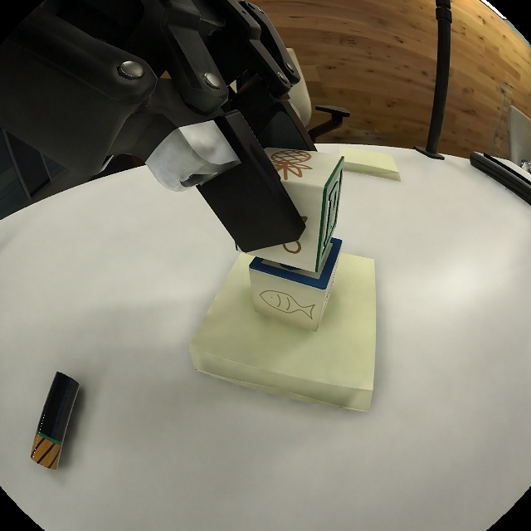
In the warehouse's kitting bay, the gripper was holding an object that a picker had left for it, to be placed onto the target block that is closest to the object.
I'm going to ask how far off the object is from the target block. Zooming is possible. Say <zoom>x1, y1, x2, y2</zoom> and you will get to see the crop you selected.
<zoom>180, 90, 380, 290</zoom>
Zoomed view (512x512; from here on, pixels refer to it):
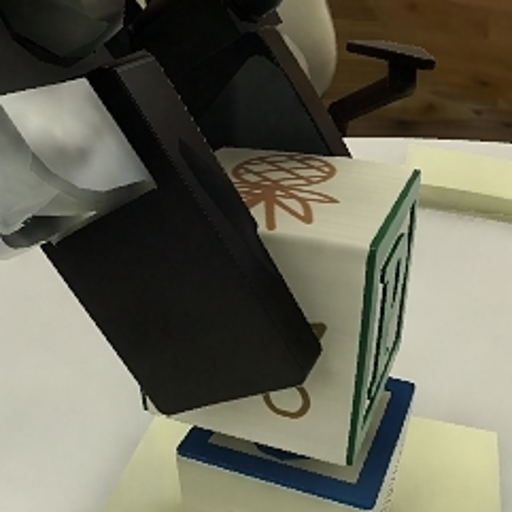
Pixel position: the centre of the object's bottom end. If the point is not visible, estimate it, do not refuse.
(281, 376)
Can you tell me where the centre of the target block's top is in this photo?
(305, 413)
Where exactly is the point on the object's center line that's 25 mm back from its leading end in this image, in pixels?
(281, 216)
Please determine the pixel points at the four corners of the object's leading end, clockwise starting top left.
(230, 310), (400, 346), (351, 470), (143, 414)
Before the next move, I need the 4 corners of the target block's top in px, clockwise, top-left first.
(251, 344), (417, 382), (375, 509), (172, 450)
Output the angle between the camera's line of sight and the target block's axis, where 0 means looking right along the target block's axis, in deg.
50 deg
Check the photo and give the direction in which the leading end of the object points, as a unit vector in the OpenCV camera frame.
[0.06, 0.72, 0.69]
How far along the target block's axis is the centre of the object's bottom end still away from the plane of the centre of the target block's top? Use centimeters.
0.64 cm
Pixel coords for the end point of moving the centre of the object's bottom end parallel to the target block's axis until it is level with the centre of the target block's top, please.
(280, 410)
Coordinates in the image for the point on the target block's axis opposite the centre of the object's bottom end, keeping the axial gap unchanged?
(306, 380)
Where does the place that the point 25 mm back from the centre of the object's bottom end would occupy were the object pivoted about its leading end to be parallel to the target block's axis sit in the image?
(282, 216)
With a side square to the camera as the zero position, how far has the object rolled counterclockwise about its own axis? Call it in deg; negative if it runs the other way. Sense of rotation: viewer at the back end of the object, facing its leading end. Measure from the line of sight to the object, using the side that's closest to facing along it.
-20
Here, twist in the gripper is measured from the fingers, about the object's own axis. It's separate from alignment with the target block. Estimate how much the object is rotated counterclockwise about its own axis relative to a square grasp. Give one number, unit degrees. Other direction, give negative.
0
